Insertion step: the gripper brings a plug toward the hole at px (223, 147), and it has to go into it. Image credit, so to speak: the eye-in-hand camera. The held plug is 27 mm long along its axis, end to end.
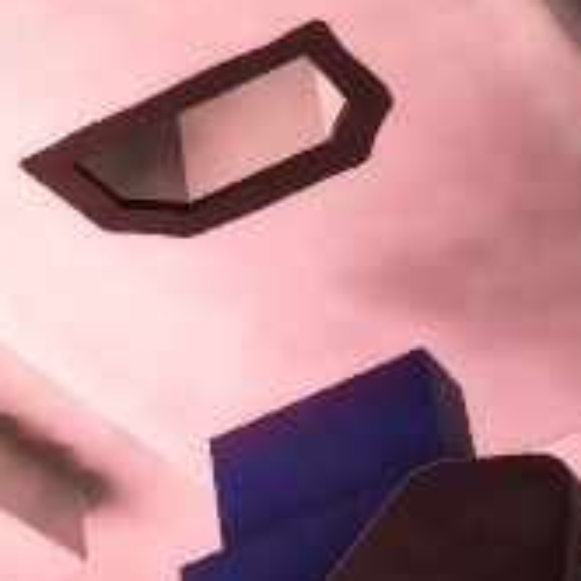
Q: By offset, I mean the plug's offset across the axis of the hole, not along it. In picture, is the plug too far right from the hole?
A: Yes
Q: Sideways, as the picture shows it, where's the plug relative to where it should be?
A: Too far right
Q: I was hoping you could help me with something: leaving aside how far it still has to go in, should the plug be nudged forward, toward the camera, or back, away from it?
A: forward
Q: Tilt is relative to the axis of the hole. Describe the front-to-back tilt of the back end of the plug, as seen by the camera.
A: Leaning toward the camera
